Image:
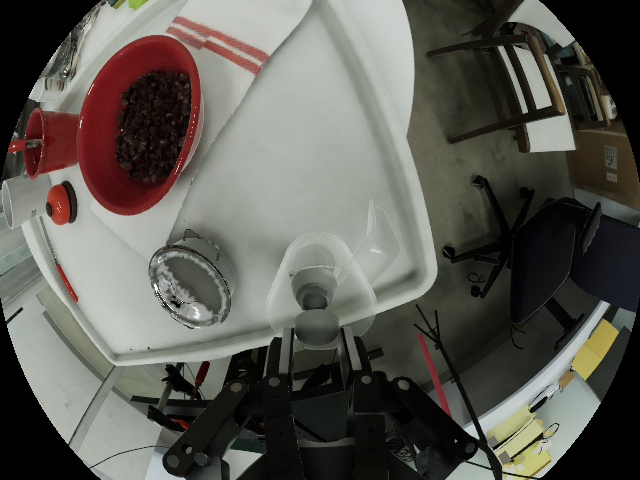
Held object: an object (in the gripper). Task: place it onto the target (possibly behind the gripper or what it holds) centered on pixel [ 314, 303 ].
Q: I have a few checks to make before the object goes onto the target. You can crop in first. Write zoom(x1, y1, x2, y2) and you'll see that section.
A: zoom(270, 250, 370, 350)
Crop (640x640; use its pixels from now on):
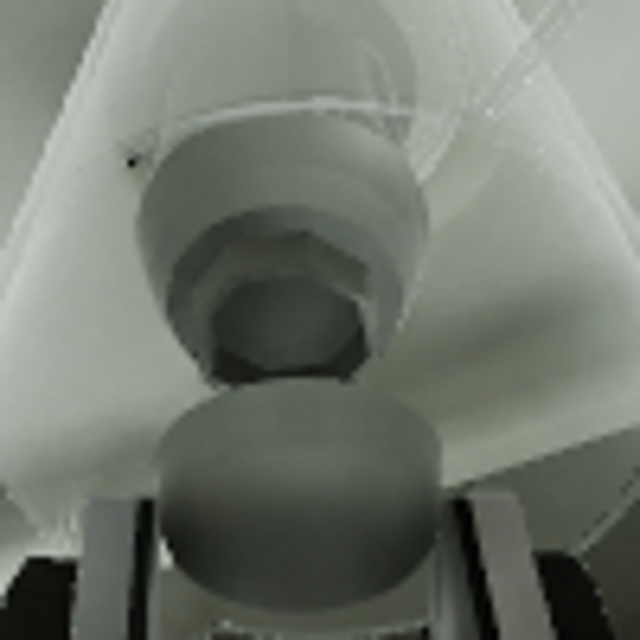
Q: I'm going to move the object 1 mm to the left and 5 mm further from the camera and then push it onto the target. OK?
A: No. Tilt the object's back end 10° nearer to the camera, pivoting on its leading end. Then make that move, and slide it straight on.
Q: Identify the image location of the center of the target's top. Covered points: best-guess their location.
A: [285, 343]
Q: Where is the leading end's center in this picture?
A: [298, 472]
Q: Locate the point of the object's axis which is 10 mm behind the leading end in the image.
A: [301, 550]
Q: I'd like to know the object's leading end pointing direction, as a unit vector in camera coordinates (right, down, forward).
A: [-0.04, -0.52, 0.86]
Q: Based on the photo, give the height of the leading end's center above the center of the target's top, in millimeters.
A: 29
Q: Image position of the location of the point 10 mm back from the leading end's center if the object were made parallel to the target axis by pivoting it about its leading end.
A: [300, 540]
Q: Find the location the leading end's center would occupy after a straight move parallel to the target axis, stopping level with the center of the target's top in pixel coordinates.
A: [292, 307]
